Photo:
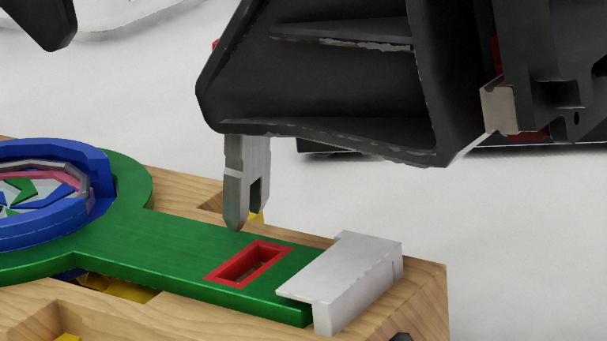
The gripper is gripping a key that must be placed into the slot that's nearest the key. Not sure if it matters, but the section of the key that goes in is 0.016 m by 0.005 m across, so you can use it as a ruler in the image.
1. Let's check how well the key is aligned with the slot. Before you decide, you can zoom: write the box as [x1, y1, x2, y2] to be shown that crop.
[140, 100, 370, 330]
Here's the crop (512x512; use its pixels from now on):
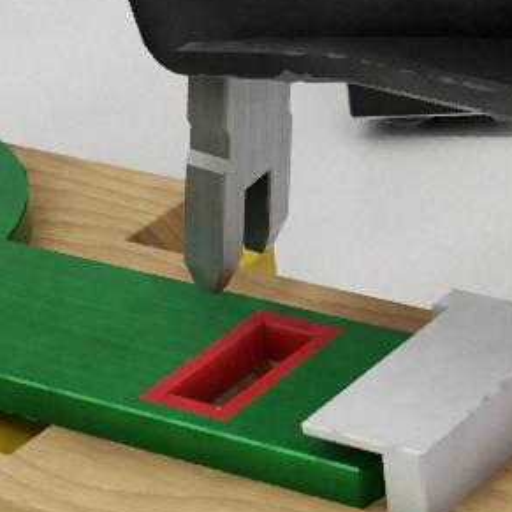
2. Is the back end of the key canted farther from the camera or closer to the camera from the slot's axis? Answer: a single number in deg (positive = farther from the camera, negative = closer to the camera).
-5.2
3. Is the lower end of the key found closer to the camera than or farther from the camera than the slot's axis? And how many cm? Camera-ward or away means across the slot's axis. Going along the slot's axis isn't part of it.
Farther, 1.2 cm
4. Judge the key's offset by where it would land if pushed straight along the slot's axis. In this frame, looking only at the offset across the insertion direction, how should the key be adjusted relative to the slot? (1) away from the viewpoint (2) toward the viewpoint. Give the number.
2
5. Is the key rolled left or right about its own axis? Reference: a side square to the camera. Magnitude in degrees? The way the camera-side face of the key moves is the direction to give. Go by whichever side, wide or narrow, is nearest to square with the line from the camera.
Left, 28.3°
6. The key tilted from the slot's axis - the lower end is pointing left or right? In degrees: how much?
Left, 7.3°
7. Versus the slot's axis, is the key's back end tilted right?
Yes
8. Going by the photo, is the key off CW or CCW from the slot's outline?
It's off 6.7° CCW.
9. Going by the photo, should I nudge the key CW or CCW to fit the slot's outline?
Nudge it 6.7° CW.
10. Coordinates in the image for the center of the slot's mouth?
[243, 363]
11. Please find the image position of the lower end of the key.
[236, 268]
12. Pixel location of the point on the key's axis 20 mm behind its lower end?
[240, 113]
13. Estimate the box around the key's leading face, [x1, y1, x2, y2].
[191, 237, 279, 300]
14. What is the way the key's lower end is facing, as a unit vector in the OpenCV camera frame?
[-0.05, 0.88, 0.48]
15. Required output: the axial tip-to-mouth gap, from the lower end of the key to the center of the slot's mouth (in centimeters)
0.6 cm
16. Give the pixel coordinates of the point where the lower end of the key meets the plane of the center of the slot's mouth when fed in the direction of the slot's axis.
[241, 315]
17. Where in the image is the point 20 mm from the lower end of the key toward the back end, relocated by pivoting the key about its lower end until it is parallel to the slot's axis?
[217, 108]
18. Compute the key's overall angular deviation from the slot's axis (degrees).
9.0°
